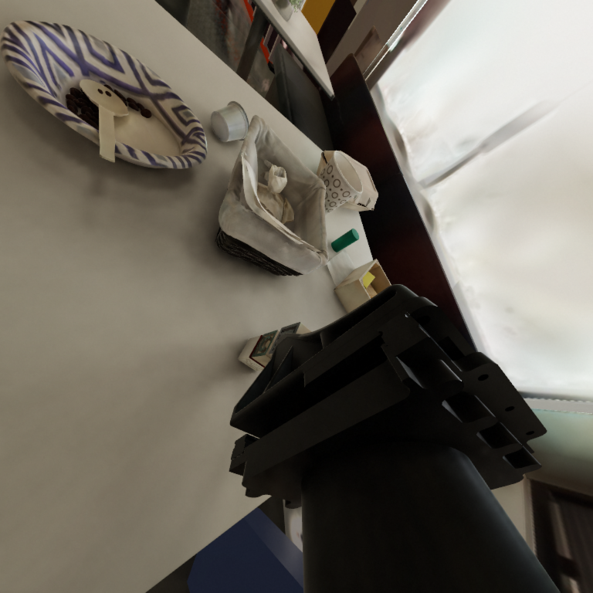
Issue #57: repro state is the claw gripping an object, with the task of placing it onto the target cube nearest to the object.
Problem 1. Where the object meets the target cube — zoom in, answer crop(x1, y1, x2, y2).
crop(240, 300, 340, 400)
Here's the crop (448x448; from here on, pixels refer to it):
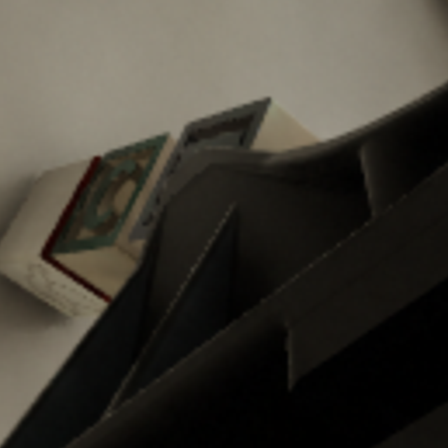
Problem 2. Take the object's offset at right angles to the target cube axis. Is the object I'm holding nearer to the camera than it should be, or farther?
It's nearer than it should be.
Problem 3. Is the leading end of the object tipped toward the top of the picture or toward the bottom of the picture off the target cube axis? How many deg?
down, 1°
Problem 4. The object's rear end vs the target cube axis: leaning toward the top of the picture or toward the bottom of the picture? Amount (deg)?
up, 1°
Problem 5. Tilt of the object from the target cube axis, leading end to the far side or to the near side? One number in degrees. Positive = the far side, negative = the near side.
1
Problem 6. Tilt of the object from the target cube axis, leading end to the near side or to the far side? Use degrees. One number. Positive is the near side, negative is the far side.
-1
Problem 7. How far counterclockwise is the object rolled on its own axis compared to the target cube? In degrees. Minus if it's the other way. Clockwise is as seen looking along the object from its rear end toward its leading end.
-1
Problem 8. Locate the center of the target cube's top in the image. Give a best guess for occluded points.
[190, 222]
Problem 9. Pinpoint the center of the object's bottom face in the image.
[209, 218]
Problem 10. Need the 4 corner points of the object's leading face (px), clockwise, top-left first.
[186, 123], [280, 198], [234, 318], [125, 241]
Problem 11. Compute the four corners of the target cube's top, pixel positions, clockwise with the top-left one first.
[169, 131], [259, 202], [213, 317], [111, 245]
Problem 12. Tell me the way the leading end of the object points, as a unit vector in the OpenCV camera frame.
[-0.61, 0.33, 0.72]
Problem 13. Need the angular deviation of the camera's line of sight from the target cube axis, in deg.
35°
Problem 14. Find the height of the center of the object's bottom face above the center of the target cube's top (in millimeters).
10.4 mm
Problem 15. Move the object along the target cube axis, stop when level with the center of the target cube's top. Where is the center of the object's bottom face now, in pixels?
[182, 222]
